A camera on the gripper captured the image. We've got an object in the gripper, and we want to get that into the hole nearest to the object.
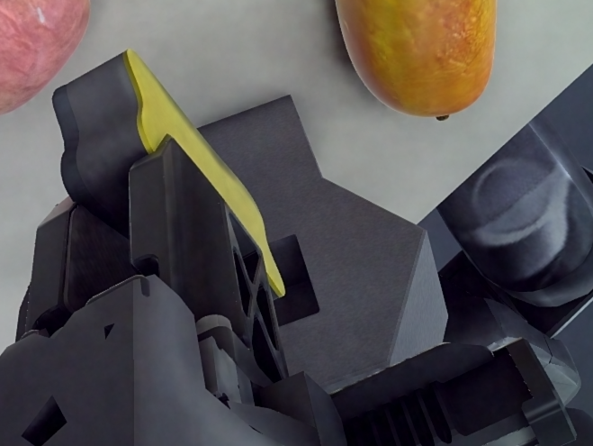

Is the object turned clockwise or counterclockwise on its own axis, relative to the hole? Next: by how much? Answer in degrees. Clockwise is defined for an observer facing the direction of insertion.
1° counterclockwise

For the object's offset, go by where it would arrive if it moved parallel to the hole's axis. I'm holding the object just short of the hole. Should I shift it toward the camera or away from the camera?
I should shift it away from the camera.

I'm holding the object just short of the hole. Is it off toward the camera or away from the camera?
It's off toward the camera.

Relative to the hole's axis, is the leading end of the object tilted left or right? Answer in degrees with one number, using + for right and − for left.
+11

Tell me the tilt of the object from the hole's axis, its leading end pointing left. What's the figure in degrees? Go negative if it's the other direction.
-11

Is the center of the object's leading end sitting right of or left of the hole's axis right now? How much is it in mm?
7 mm left

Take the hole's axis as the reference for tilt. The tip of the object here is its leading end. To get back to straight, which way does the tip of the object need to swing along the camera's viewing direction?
Toward the camera

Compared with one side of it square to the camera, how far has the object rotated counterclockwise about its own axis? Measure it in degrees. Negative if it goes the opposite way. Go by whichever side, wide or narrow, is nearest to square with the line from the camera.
-21

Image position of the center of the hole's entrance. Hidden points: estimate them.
(273, 282)

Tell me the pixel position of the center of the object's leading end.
(240, 266)

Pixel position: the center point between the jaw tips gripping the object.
(140, 150)

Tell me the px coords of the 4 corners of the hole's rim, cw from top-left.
(233, 255), (296, 232), (320, 312), (248, 337)

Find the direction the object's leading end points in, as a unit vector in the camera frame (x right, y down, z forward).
[0.40, 0.53, 0.75]

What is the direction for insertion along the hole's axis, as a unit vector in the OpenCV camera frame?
[0.30, 0.73, 0.61]

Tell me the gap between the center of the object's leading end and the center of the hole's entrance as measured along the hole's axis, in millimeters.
28

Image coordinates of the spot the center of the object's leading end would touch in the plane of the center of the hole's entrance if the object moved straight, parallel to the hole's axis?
(271, 331)

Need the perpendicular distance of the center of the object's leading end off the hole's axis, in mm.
20
